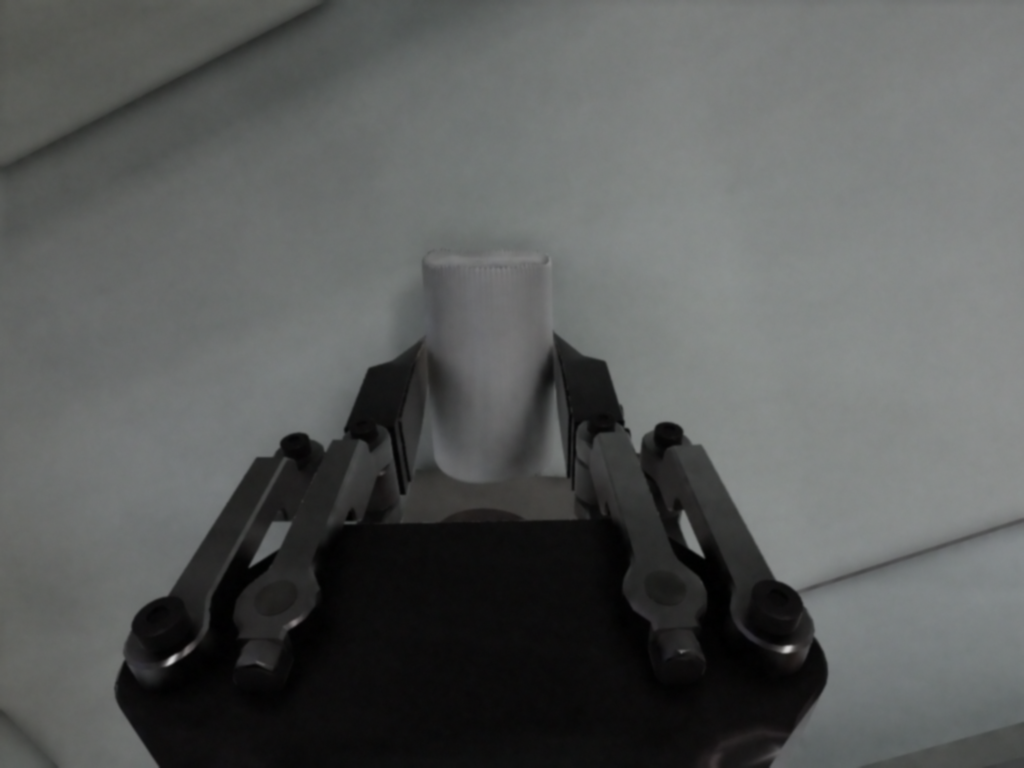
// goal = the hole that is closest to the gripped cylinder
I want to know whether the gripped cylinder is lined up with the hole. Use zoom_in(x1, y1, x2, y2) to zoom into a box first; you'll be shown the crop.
zoom_in(250, 150, 770, 670)
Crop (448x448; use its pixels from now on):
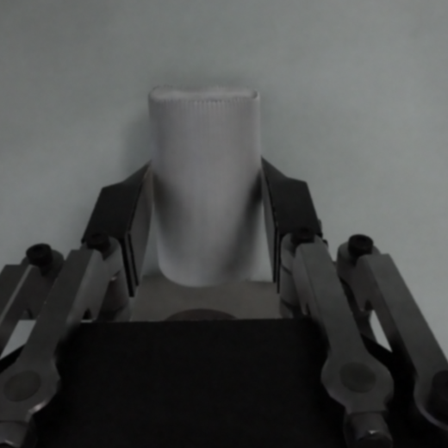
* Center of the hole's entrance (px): (204, 337)
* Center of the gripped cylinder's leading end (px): (210, 264)
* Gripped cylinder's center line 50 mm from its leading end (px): (204, 130)
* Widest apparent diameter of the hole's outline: 100 px
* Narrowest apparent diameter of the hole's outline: 63 px
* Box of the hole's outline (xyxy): [154, 308, 254, 372]
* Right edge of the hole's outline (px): (255, 341)
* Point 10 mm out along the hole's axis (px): (206, 315)
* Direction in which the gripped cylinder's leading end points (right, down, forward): [0.03, 0.94, 0.34]
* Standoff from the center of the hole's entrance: 30.8 mm
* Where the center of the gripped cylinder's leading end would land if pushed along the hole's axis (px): (205, 334)
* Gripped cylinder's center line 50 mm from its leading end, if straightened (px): (220, 131)
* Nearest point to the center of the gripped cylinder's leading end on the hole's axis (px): (209, 267)
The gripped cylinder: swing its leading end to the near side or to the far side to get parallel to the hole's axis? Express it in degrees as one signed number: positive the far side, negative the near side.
1.2
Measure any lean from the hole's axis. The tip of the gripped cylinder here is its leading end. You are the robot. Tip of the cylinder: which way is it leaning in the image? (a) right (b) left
a
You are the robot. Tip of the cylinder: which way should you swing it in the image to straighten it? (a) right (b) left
b
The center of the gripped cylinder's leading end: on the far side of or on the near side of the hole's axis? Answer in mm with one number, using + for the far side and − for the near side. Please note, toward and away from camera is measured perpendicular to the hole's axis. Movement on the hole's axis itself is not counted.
2.0
